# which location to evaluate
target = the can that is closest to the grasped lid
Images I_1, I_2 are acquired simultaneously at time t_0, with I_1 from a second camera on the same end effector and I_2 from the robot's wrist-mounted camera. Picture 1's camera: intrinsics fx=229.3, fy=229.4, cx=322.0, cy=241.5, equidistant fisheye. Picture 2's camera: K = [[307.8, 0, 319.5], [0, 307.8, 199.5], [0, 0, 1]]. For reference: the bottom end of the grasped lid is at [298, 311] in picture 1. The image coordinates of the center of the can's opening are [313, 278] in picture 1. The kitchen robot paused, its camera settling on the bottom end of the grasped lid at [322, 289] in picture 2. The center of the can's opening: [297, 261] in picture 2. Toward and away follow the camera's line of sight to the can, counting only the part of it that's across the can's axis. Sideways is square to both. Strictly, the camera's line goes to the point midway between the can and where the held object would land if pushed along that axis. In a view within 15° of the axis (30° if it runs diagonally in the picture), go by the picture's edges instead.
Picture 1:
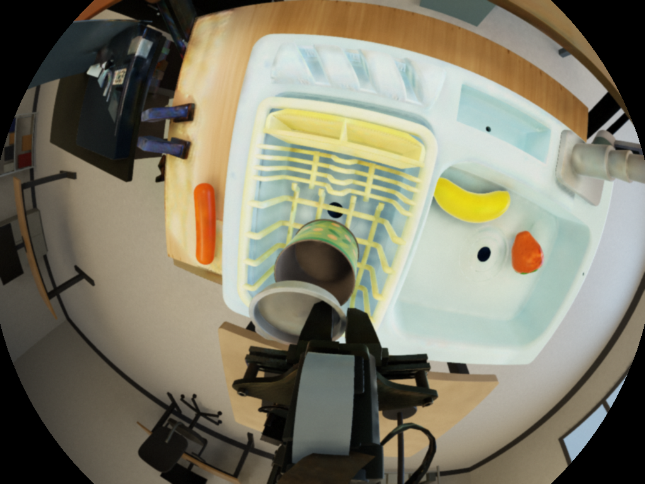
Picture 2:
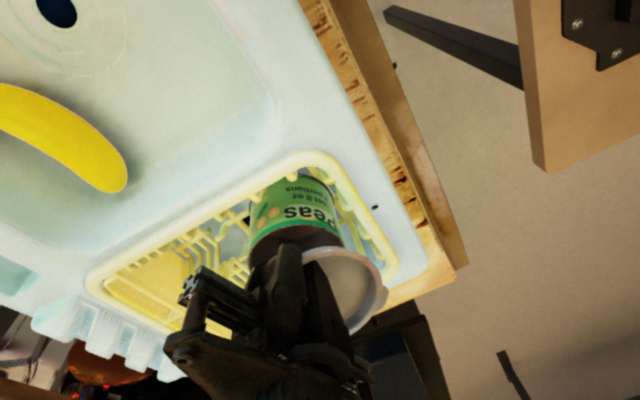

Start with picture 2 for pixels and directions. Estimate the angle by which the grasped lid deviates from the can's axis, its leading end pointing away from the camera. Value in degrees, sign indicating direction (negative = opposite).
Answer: 12
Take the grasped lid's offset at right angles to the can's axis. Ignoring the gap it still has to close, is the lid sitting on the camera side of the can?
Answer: Yes
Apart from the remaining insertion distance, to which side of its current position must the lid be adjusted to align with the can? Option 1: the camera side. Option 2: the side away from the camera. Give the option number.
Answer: 2
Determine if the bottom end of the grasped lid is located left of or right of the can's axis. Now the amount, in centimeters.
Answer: 1.2 cm right
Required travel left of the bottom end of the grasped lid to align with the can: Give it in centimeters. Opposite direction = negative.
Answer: 1.2
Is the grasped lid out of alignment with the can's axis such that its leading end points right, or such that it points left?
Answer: Left
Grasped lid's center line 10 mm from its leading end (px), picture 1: [296, 322]
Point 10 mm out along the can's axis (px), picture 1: [310, 285]
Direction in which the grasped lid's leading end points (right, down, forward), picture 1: [0.08, -0.55, 0.83]
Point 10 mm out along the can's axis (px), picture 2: [299, 273]
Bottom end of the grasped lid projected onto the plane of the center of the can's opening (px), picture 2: [316, 255]
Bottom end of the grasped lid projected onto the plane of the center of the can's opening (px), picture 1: [307, 291]
